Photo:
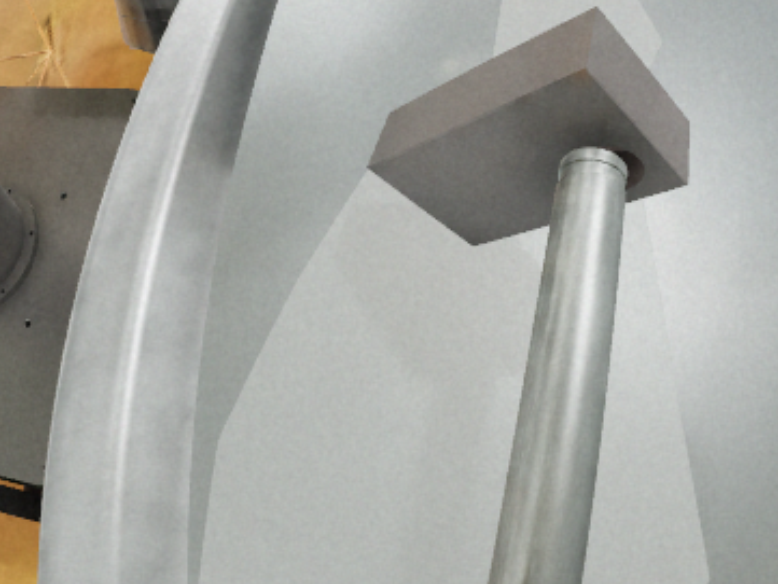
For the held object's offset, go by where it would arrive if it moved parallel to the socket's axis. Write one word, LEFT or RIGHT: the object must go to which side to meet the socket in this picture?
RIGHT
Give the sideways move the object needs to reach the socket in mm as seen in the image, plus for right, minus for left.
+4 mm
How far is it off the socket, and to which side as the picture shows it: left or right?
4 mm to the left
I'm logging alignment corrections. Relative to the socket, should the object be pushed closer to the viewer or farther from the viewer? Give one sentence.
It should be pushed farther from the viewer.
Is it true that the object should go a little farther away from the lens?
Yes
